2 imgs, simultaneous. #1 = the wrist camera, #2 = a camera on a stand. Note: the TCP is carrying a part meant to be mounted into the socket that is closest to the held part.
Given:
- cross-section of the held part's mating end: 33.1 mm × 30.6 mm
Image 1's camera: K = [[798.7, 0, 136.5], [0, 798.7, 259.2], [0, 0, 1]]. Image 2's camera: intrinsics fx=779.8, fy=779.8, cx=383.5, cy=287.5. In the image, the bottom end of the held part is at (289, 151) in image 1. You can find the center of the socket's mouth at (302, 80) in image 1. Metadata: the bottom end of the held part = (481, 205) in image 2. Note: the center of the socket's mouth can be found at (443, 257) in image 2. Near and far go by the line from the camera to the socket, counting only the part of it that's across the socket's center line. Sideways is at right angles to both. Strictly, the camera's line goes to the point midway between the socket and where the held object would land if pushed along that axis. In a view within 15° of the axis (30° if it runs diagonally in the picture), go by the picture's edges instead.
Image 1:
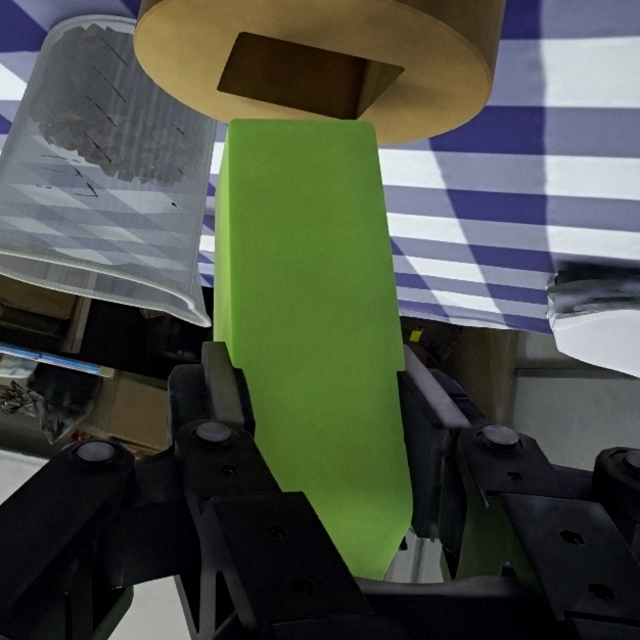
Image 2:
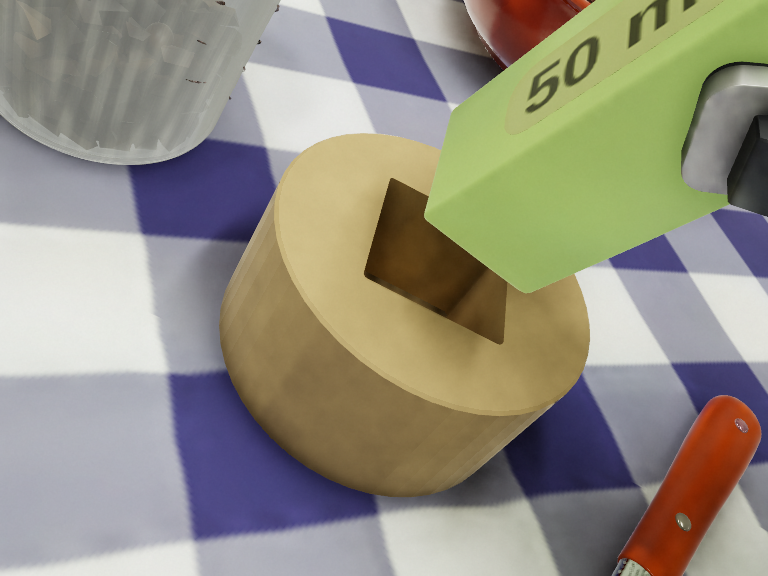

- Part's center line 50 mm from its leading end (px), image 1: (303, 355)
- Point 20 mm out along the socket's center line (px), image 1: (286, 158)
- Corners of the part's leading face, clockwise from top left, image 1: (230, 112), (371, 115), (339, 184), (217, 181)
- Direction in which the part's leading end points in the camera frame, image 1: [0.02, -0.91, 0.42]
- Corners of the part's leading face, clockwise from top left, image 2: (445, 118), (536, 191), (519, 296), (418, 222)
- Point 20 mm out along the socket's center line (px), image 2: (488, 199)
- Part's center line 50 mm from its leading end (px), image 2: (685, 86)
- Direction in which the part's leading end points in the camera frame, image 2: [-0.61, 0.33, 0.72]
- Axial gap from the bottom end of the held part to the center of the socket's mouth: 18 mm
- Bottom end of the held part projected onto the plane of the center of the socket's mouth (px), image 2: (441, 257)
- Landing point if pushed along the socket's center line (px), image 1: (303, 81)

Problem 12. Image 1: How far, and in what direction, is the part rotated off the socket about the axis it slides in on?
3 degrees counterclockwise

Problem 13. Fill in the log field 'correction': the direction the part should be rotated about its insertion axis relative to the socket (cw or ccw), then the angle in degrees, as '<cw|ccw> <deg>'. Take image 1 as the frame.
cw 3

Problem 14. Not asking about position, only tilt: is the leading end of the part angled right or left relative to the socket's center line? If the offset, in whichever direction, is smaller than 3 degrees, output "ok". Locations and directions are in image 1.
Left

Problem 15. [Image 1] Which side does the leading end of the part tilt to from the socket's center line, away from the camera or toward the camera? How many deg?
Away, 13 degrees

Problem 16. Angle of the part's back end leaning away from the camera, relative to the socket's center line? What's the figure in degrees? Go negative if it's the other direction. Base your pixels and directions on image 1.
-13

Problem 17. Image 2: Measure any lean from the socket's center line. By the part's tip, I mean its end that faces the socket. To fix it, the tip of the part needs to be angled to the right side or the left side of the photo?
It needs to be angled to the right side.
